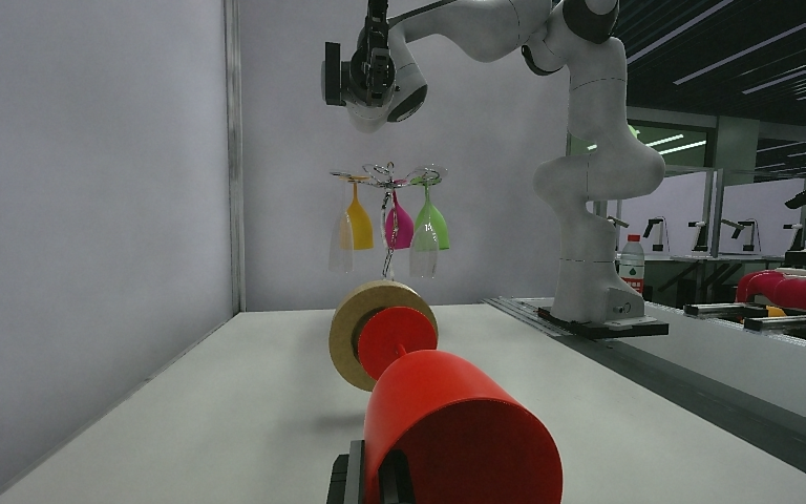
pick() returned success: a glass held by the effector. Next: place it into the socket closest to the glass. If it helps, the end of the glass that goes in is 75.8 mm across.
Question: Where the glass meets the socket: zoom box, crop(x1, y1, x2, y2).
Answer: crop(220, 164, 560, 504)
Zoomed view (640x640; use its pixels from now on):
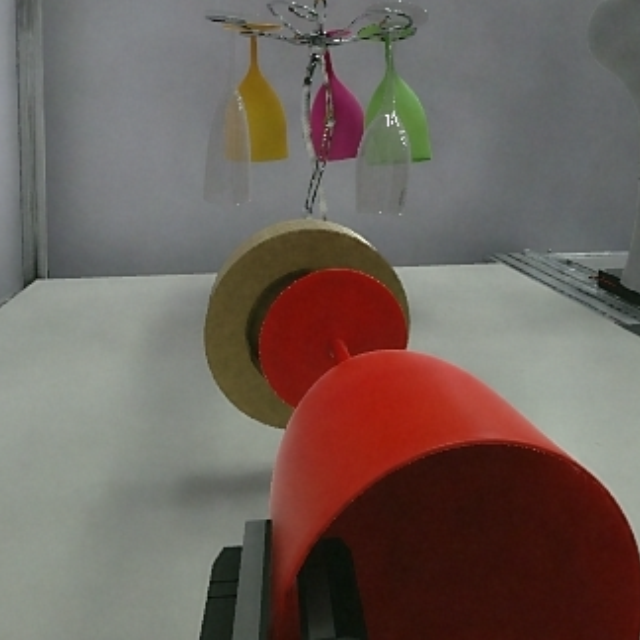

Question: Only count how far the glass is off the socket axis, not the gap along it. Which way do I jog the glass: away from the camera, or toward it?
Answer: away

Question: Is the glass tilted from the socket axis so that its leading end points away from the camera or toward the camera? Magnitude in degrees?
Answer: Away, 1°

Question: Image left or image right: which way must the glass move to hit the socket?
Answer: Image left

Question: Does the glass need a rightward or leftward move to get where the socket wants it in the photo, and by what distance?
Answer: Leftward, 10 mm

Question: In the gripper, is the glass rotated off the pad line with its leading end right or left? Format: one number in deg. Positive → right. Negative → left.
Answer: -4

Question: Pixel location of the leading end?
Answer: (334, 342)

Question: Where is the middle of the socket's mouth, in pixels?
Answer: (310, 331)

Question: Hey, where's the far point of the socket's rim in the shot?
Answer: (332, 387)

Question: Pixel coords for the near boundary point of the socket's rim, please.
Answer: (288, 272)

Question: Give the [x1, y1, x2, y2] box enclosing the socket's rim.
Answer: [245, 268, 372, 393]

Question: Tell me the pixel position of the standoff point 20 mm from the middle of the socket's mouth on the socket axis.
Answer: (315, 344)

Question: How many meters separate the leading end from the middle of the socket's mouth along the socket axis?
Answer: Can't tell exactly at this size: roughly 0.032 to 0.067 m. A closer look would help.

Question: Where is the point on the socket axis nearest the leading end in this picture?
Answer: (323, 368)

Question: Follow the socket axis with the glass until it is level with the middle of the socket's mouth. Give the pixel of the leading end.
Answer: (320, 309)
